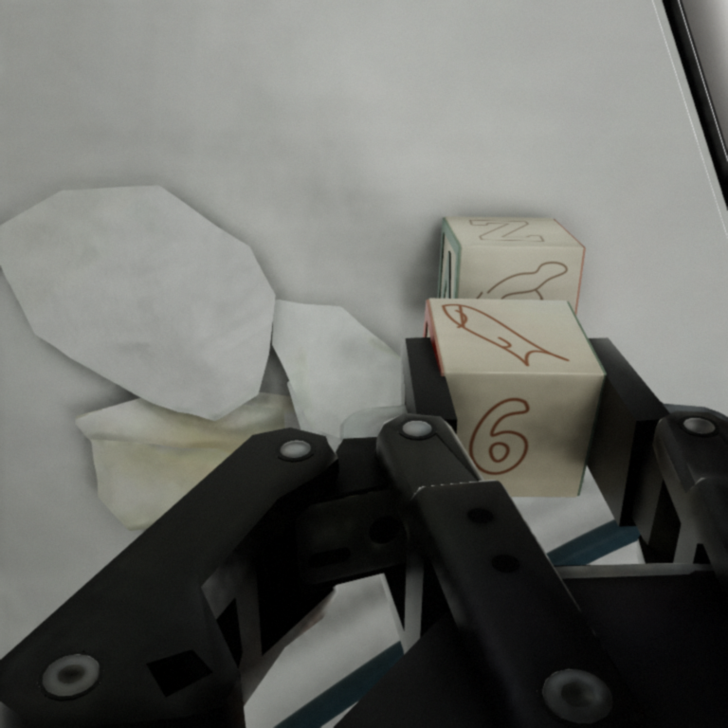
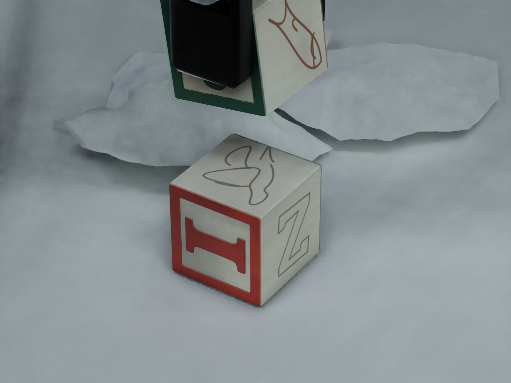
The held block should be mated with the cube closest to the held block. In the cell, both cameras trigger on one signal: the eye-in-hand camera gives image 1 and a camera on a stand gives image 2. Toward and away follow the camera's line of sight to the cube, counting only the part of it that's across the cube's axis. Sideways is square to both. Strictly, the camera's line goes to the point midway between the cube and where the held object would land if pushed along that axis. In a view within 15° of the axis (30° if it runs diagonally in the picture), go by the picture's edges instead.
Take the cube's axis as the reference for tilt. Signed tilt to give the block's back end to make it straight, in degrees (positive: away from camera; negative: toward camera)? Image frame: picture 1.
-7°

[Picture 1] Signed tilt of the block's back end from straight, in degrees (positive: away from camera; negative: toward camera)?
+7°

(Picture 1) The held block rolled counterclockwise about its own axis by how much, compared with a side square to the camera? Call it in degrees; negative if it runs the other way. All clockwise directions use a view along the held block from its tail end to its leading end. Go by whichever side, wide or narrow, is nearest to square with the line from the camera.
-21

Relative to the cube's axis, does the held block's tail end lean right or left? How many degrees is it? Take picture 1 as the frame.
5° left

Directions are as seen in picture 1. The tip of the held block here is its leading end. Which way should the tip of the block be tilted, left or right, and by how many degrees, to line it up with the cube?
Left, 5 degrees
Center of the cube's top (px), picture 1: [516, 305]
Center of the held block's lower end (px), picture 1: [489, 357]
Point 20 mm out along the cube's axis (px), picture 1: [536, 335]
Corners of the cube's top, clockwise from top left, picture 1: [458, 244], [587, 246], [571, 361], [449, 361]
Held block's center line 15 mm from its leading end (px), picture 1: [501, 395]
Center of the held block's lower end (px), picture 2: [252, 83]
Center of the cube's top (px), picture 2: [246, 173]
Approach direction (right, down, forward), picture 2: [0.00, 0.82, 0.57]
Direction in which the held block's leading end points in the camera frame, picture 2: [0.11, 0.86, 0.49]
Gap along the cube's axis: 0.022 m
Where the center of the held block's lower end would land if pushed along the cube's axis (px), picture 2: [252, 150]
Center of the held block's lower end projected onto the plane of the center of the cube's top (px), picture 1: [473, 323]

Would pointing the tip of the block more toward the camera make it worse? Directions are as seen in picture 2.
Yes

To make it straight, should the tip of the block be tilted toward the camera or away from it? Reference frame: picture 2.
The tip should be tilted 5° away from the camera.
